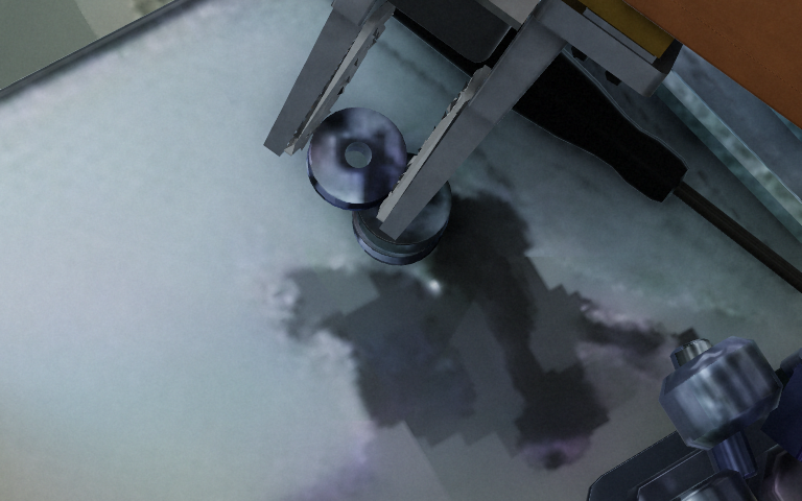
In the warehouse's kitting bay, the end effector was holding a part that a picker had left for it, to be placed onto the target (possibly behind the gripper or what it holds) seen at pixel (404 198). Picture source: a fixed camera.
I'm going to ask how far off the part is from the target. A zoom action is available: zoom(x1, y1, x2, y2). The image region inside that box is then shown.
zoom(160, 10, 490, 340)
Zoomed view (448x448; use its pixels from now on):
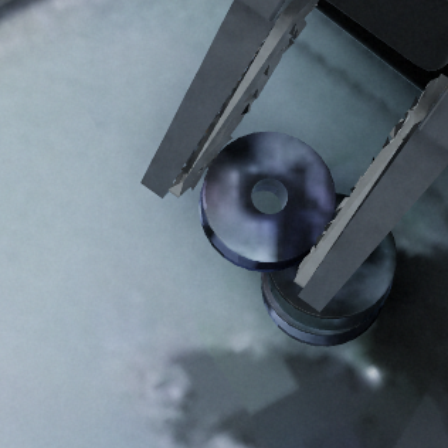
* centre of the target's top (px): (331, 255)
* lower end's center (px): (264, 208)
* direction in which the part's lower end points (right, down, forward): [-0.13, 0.17, 0.98]
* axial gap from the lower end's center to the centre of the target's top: 2 mm
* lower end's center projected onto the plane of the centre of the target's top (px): (264, 212)
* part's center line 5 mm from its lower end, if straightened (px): (263, 199)
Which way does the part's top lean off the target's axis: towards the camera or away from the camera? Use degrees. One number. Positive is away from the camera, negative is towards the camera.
-4
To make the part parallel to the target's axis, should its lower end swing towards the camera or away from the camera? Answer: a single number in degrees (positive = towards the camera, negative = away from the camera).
4
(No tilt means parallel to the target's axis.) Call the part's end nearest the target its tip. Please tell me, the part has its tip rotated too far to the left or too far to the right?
Too far to the left.
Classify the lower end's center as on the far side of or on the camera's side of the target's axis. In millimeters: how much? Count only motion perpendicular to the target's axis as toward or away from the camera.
7 mm to the far side
